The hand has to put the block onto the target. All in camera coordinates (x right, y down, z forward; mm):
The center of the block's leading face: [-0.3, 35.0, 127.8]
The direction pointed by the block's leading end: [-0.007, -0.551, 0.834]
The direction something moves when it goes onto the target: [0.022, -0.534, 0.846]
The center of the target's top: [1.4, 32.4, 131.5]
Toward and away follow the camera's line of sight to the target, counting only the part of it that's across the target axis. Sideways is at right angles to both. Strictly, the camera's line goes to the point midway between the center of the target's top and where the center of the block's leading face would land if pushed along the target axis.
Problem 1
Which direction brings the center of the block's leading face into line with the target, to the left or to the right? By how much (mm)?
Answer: 2 mm right

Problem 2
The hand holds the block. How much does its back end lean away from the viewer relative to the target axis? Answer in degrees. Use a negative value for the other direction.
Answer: +1

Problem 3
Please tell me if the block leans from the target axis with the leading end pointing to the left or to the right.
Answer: Left

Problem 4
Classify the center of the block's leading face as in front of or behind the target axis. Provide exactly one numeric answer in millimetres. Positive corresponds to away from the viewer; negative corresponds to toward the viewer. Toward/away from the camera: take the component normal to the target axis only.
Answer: 0
